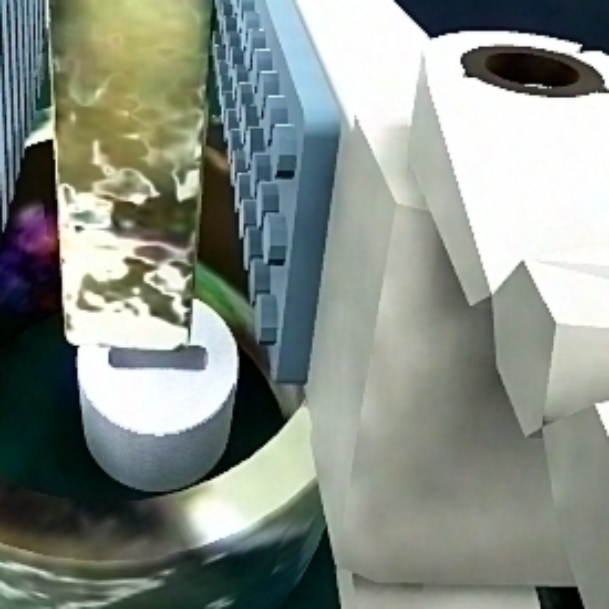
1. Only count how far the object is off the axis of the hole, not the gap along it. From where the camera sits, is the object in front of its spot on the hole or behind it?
in front

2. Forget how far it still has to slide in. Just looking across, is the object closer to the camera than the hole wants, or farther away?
closer

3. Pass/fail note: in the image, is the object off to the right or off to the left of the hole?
Off to the left

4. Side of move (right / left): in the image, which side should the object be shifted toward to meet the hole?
Right

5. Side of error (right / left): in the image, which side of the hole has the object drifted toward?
Left

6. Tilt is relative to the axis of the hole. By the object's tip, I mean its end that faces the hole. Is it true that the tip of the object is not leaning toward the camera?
No
